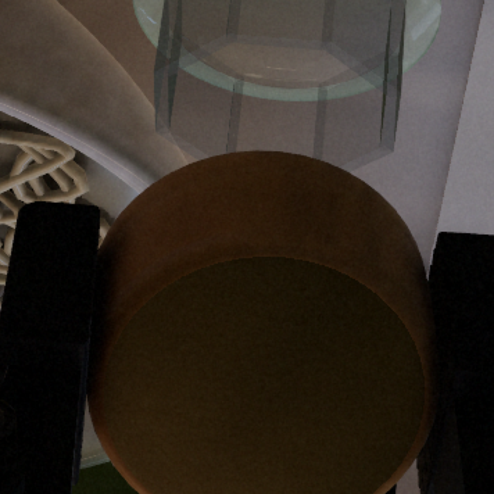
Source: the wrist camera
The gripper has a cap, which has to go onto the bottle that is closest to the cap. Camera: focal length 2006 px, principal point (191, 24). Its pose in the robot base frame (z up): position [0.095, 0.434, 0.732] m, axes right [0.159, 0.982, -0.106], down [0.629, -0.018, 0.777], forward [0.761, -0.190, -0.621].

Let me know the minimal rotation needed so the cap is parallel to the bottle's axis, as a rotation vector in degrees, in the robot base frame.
[10, 28, 0]

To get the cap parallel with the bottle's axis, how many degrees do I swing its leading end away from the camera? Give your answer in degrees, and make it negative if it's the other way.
-29

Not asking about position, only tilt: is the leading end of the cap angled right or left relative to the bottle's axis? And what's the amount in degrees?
5° left

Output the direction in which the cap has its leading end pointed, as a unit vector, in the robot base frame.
[0.46, -0.17, -0.87]

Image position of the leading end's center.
(257, 300)

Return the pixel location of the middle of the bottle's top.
(275, 112)

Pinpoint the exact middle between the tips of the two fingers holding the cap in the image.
(260, 311)

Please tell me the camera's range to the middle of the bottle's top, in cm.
20.0 cm

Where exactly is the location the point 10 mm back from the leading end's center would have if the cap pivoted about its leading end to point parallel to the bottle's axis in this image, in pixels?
(248, 396)

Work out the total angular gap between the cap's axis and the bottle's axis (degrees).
29
